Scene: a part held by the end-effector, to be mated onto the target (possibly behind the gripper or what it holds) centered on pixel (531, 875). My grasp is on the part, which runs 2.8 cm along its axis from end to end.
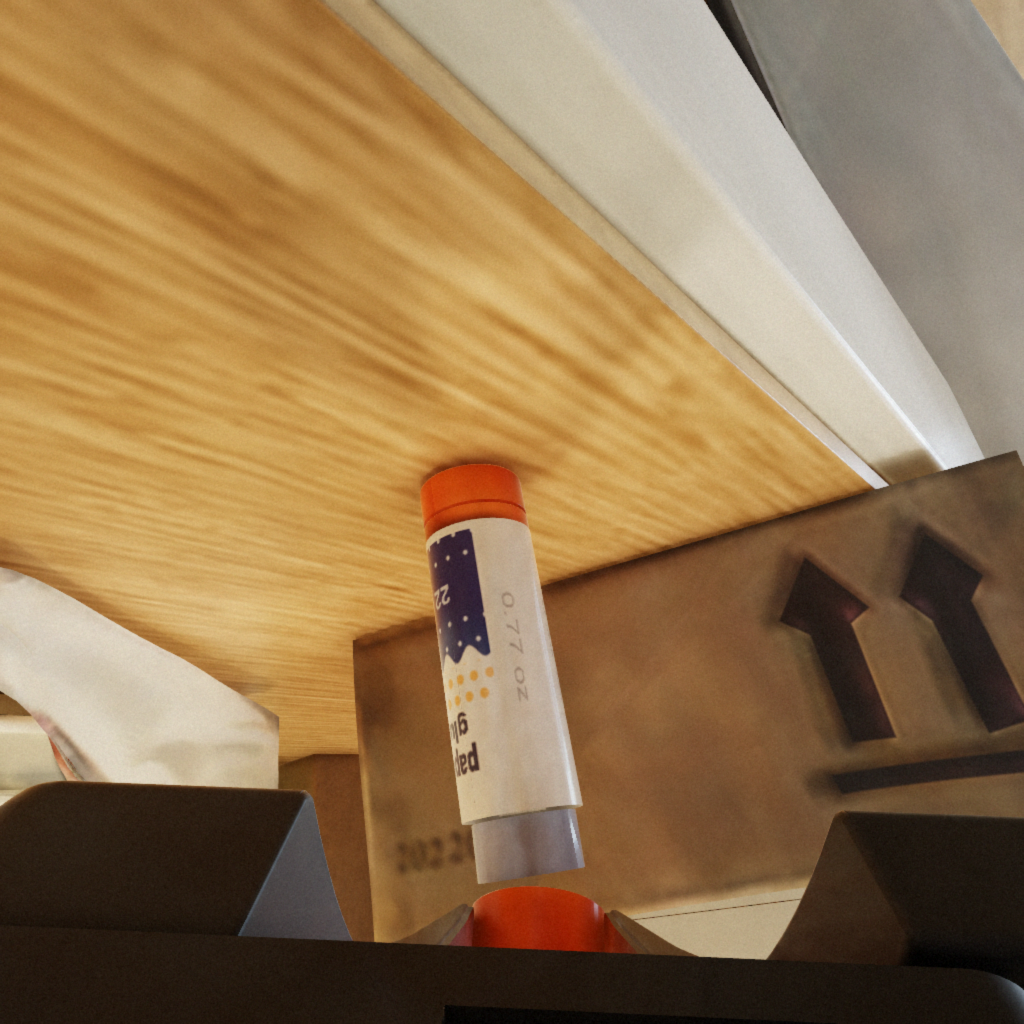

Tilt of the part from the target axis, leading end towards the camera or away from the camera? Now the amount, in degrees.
away, 25°
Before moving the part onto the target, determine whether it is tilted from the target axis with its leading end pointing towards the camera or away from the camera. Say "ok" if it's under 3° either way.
away
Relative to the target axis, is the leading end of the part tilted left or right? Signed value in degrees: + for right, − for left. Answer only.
11
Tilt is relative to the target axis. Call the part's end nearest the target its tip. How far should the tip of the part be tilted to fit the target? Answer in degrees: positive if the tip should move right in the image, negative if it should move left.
-11°
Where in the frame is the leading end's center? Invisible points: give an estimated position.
(538, 915)
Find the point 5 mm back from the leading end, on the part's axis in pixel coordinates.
(537, 942)
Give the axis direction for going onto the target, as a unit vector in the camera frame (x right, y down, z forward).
[-0.14, -0.90, 0.42]
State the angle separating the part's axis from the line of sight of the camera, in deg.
68°
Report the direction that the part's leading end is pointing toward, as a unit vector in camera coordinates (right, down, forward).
[0.06, -0.65, 0.76]
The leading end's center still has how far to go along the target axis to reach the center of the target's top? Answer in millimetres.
7.3 mm
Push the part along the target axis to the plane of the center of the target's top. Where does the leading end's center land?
(532, 875)
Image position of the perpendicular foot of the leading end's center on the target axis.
(537, 915)
